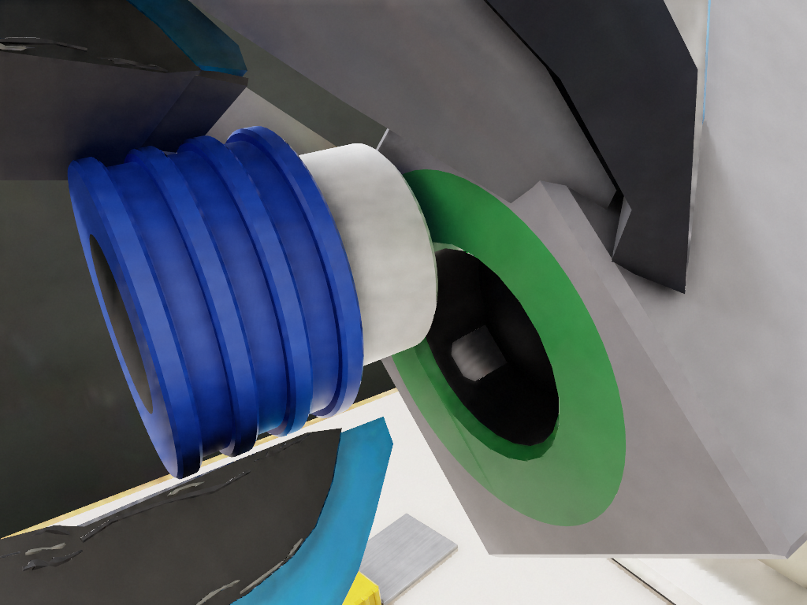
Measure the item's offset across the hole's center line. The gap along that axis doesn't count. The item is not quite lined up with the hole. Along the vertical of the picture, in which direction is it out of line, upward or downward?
Upward
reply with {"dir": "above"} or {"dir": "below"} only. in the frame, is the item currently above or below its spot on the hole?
{"dir": "above"}
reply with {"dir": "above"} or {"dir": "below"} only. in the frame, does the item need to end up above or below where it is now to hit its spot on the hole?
{"dir": "below"}
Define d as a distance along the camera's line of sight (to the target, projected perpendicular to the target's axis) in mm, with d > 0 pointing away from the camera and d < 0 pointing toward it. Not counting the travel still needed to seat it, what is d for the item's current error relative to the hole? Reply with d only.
2.6
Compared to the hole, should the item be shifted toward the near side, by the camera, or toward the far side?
Toward the near side, 2.6 mm.
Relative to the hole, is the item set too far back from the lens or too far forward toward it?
Too far back from the lens, 2.6 mm.
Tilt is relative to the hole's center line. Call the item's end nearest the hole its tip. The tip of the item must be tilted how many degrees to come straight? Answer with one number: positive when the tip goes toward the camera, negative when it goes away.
+1.6°
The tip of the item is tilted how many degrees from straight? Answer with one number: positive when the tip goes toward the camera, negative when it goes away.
-1.6°
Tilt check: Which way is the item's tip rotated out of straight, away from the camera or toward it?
The tip is rotated 1.6° away from the camera.
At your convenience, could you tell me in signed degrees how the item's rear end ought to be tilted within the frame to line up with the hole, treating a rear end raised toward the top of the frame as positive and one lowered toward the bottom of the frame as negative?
-6.3°
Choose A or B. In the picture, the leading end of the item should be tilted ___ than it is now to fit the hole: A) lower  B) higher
B
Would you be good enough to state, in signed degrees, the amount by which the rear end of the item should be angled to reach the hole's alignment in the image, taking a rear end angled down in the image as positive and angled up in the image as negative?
+6.3°
